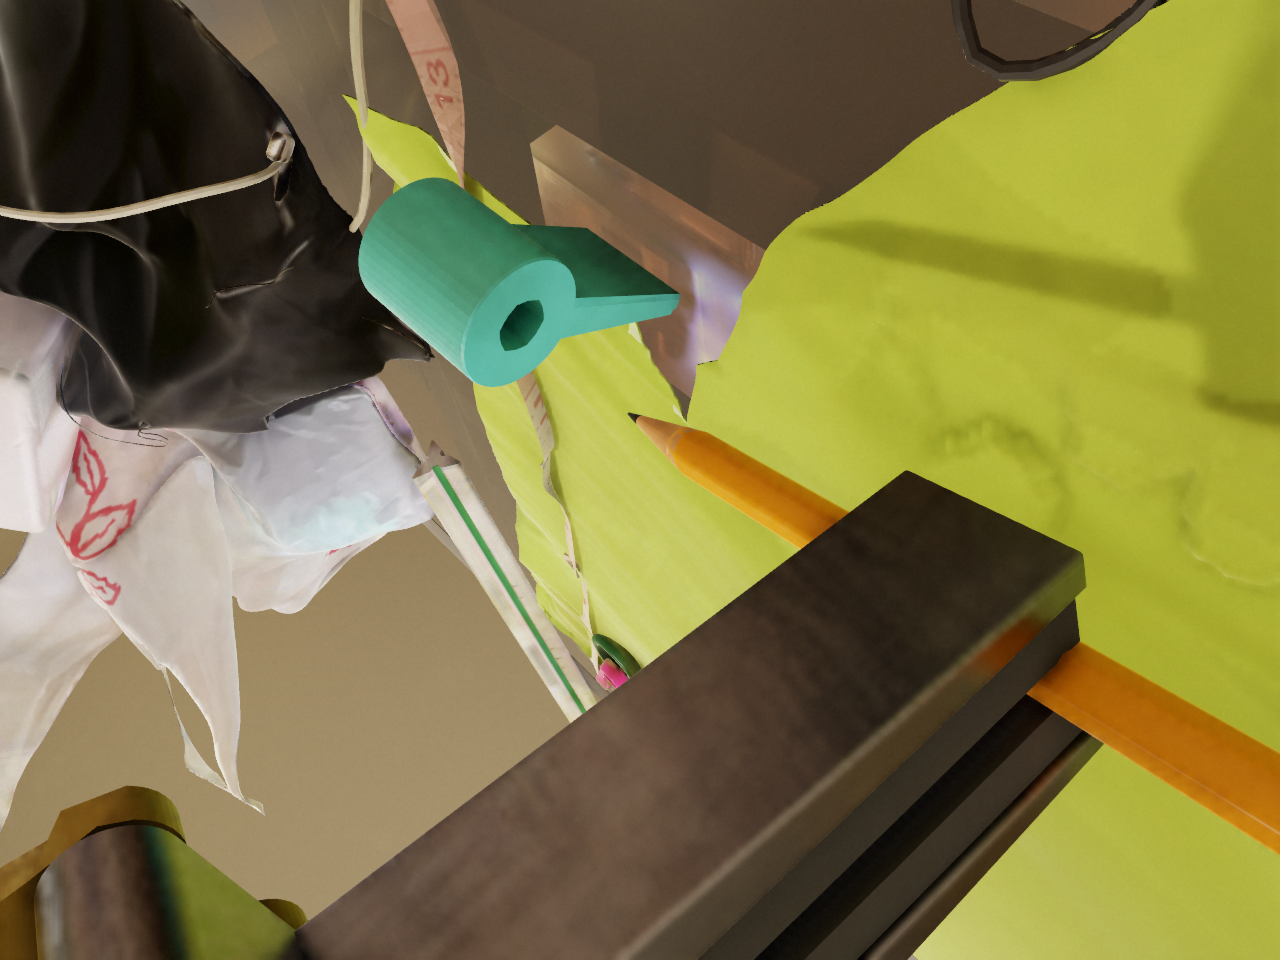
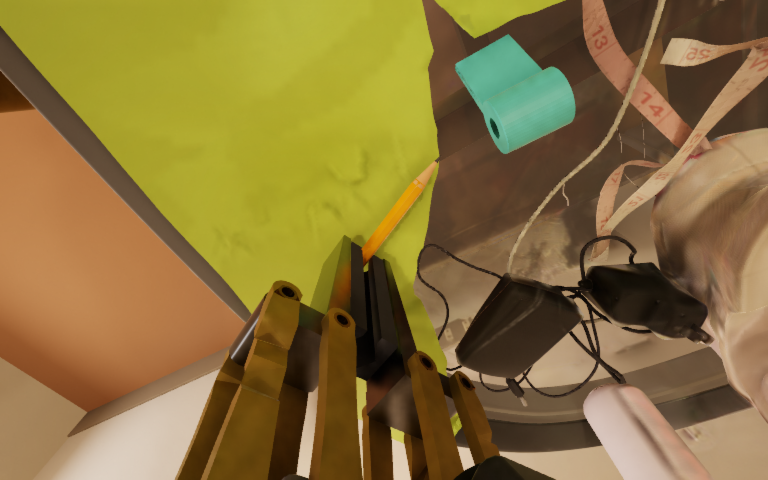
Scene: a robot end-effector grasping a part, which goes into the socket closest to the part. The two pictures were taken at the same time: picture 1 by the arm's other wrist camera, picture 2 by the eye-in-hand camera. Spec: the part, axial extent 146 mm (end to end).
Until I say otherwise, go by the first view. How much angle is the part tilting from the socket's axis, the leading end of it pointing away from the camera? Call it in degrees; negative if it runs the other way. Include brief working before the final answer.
If it were straight, the part would be seen about 64° from end-on
It's seen about 38° from end-on
Its tail end leans 64 - 38 = 26° towards the camera, so its leading end points away from the camera
Answer: 26

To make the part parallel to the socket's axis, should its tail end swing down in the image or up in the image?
down

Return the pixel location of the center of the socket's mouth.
(522, 325)

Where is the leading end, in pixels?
(628, 413)

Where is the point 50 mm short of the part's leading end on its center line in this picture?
(839, 539)

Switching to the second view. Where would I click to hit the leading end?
(441, 155)

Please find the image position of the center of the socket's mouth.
(494, 128)

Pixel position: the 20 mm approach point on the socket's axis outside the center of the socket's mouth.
(454, 148)

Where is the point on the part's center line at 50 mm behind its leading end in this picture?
(380, 234)

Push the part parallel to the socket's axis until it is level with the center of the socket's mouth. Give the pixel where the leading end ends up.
(494, 128)

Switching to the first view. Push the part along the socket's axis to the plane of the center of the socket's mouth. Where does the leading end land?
(520, 327)
